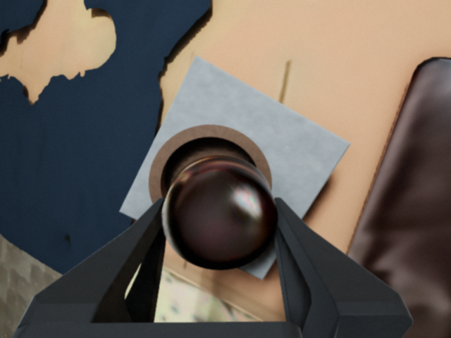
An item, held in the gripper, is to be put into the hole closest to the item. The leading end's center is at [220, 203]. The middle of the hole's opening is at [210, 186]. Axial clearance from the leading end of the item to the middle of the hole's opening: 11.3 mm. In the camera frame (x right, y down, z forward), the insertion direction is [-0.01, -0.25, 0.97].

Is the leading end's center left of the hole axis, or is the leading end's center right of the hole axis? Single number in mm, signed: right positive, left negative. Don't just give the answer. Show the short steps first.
Leading end at [220, 203], hole at [210, 186]
Gap along the axis ≈ 11.3 mm
Pushed straight in, it lands at [220, 196]
Its miss has a component of 10.3 px right
Scale that way ≈ 1.81 px/mm
Offset = 10.3 / 1.81 = 5.7 mm
Answer: 5.7
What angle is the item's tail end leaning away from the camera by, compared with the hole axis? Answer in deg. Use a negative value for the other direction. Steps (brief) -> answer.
If it were straight, the item would be seen about 21° from end-on
It's seen about 28° from end-on
Its tail end leans 28 - 21 = 7° away from the camera, so its leading end points towards the camera
Answer: 7
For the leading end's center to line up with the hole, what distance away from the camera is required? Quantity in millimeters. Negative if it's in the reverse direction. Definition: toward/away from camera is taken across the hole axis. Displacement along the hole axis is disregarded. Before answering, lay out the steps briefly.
Leading end at [220, 203], hole at [210, 186]
Gap along the axis ≈ 11.3 mm
Pushed straight in, it lands at [220, 196]
Its miss has a component of 9.1 px away from the camera
Scale that way ≈ 1.72 px/mm
Offset = 9.1 / 1.72 = 5.3 mm
Answer: -5.3
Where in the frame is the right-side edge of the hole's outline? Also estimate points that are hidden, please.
[260, 189]
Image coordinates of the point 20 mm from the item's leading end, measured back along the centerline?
[219, 224]
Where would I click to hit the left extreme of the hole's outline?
[160, 183]
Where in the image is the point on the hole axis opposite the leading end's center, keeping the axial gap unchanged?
[209, 193]
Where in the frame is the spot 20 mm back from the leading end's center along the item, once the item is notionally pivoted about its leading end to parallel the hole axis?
[219, 219]
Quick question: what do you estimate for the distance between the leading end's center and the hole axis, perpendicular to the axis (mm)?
7.7 mm
